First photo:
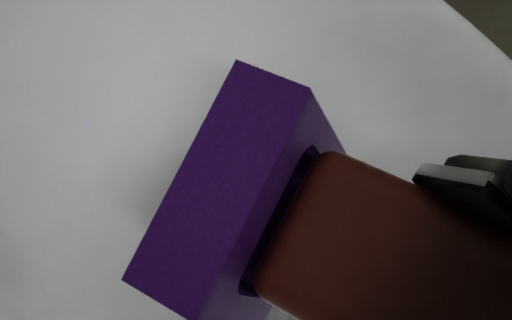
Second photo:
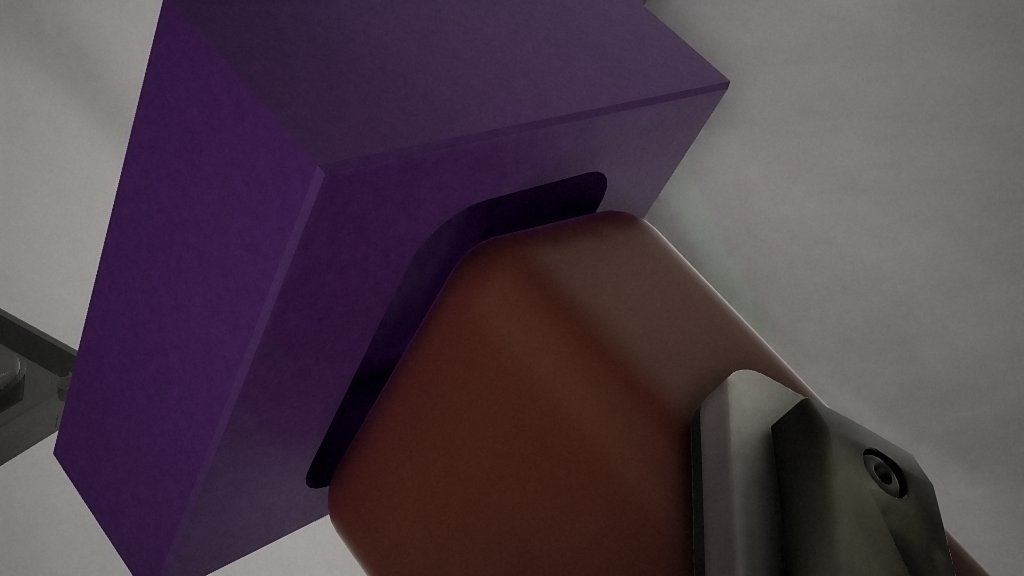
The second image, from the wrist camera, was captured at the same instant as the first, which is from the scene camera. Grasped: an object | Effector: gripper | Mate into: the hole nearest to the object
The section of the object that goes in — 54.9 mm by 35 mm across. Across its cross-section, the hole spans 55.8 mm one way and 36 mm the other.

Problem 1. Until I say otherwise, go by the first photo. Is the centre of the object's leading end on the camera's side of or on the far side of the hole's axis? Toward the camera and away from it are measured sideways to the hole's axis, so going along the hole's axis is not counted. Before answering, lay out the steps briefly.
The first photo: leading end at (291, 221), hole at (285, 224)
The second photo: leading end at (459, 345), hole at (454, 337)
Let g be the gap along the axis, d the offset away from the first photo's camera, and s the offset downward in the first photo
s ≈ -1.6 mm
In the first photo it looks 1.6 mm out along the axis: 0.96 g + 0.29 d = 1.6
In the second photo it looks -0.1 mm across the axis (right is positive): 0.73 d - 0.68 s = -0.1
Solving: g = 2.2 mm, d = -1.6 mm
Final answer: Camera's side

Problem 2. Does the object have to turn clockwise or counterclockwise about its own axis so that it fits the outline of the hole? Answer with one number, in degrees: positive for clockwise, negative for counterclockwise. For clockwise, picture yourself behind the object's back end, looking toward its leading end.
-3

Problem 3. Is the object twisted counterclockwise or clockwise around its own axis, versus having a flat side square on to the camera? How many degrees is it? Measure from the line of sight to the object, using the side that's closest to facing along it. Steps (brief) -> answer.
Across its leading end, its midline runs from (258, 283) to (323, 161)
Square to the camera, that would run from (260, 284) to (322, 160)
So it's rolled about 5° clockwise
Final answer: 5° clockwise

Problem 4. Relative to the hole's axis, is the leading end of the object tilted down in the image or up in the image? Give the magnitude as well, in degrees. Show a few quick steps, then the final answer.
Leading end at (291, 221)
50 mm back along its center line: (427, 290)
If it were straight, that would be at (428, 288)
The difference has a component of 2.5 px down in the image
At about 3.18 px/mm, that's 2.5 / 3.18 = 0.8 mm
Its back end leans asin(0.8 / 50) = 1° that way, so its leading end points up in the image
Final answer: 1° up

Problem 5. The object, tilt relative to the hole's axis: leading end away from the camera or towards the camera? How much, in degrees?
1° away

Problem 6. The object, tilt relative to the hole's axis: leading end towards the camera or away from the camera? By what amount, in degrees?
1° away
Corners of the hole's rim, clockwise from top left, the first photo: (309, 138), (328, 166), (263, 298), (232, 293)
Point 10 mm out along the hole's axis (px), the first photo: (310, 236)
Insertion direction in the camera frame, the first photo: [-0.85, -0.38, 0.37]
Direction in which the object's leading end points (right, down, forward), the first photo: [-0.83, -0.39, 0.40]
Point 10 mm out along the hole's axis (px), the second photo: (500, 390)
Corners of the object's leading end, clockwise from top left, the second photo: (460, 234), (609, 199), (458, 424), (316, 483)
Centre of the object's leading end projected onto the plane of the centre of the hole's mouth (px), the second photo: (449, 333)
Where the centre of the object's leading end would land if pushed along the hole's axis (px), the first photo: (285, 219)
